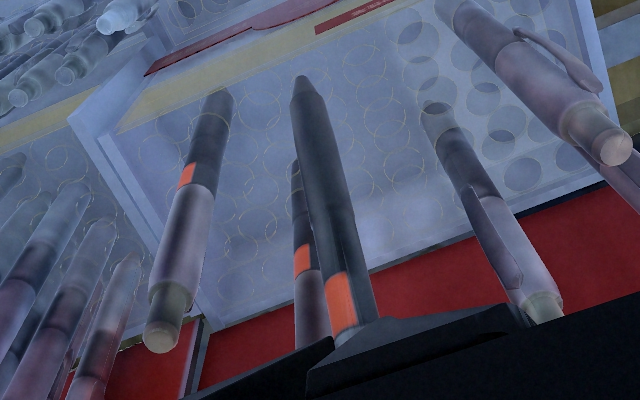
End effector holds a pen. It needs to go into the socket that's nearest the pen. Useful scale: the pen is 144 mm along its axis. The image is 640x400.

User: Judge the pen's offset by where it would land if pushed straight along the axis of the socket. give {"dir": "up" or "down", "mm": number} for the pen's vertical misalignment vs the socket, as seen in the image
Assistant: {"dir": "up", "mm": 4.2}
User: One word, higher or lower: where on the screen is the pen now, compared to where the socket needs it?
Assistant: higher
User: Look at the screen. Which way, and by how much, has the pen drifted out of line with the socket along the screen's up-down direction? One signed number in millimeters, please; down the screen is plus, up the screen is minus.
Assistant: -4.2 mm
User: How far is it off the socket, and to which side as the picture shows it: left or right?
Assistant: 3.1 mm to the left
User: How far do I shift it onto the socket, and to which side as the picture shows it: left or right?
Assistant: 3.1 mm to the right
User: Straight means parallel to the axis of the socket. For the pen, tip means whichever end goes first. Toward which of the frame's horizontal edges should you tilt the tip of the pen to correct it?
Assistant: Toward the bottom edge
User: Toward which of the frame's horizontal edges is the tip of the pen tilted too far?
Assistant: Toward the top edge
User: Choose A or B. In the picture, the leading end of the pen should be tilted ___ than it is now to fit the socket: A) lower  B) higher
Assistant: A
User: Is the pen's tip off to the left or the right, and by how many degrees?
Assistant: The left, 7°
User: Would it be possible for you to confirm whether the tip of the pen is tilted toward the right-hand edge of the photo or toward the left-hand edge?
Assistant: It is tilted toward the left-hand edge.
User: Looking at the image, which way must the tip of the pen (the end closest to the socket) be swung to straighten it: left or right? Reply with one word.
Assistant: right
